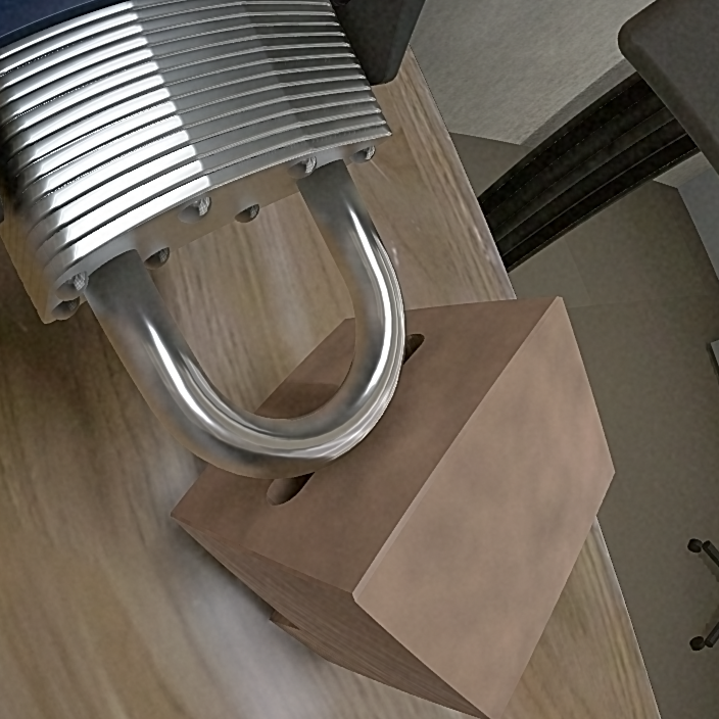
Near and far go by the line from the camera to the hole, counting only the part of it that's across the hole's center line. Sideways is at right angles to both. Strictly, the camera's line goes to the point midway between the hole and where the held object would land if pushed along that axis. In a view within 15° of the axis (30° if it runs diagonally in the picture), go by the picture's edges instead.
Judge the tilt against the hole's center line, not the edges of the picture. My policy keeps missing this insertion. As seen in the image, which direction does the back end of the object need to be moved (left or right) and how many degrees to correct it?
Left, 4 degrees

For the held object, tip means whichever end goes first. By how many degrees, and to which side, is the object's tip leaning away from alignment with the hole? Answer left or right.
4 degrees, left

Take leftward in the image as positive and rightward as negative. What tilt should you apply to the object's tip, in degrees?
-4°

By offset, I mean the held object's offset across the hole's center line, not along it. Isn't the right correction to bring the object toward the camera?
No

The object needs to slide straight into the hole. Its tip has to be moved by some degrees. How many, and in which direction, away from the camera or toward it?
11 degrees, away from the camera.

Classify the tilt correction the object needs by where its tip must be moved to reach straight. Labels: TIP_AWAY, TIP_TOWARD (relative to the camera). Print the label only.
TIP_AWAY

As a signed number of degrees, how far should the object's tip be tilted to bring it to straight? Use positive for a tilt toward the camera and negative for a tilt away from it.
-11°
